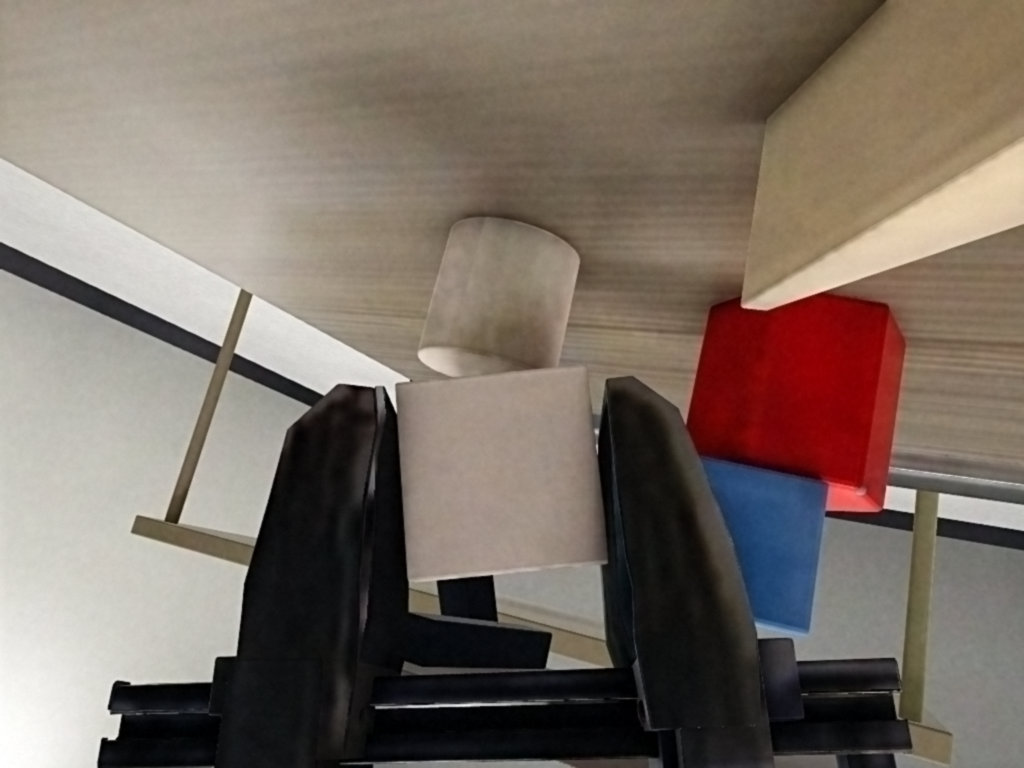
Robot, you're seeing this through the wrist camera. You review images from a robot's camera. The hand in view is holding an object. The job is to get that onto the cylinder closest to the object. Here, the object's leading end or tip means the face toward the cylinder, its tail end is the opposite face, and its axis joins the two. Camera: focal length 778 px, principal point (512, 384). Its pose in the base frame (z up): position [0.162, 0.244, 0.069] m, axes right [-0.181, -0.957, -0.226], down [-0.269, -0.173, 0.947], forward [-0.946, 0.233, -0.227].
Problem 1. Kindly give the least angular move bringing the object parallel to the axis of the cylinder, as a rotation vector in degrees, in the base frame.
[-18, 4, 0]
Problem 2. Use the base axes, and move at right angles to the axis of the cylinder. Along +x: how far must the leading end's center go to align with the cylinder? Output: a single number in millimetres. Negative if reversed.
-18.6
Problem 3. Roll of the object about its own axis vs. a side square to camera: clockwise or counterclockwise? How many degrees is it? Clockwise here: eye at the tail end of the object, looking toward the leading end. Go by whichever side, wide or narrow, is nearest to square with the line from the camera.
Counterclockwise, 1 degree
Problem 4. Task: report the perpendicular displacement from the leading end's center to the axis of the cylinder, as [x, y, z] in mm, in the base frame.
[-18.6, 10.0, 0.0]
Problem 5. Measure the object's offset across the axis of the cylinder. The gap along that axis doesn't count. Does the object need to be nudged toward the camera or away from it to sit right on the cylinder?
Away from it
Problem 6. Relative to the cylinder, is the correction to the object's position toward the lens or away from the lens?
Away from the lens
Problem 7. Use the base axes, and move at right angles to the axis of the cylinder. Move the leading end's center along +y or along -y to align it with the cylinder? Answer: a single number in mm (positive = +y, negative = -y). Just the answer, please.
10.0
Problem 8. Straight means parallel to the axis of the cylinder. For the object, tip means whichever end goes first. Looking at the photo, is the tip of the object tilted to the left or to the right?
To the left.
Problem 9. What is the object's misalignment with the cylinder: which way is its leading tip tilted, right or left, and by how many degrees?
Left, 18 degrees
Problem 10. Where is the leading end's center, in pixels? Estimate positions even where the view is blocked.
(499, 411)
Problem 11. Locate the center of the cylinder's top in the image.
(484, 372)
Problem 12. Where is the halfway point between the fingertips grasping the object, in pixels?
(499, 414)
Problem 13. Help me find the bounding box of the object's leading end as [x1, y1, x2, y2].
[393, 363, 587, 443]
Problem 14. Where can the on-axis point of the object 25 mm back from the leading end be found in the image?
(512, 548)
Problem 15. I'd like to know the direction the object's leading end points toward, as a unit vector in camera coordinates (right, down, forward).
[-0.09, -0.97, 0.22]
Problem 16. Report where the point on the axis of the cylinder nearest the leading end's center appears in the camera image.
(472, 424)
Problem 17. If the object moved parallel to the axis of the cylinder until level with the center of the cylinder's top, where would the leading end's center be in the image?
(513, 353)
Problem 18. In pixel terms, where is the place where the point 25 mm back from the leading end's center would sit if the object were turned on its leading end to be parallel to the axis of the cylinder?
(467, 544)
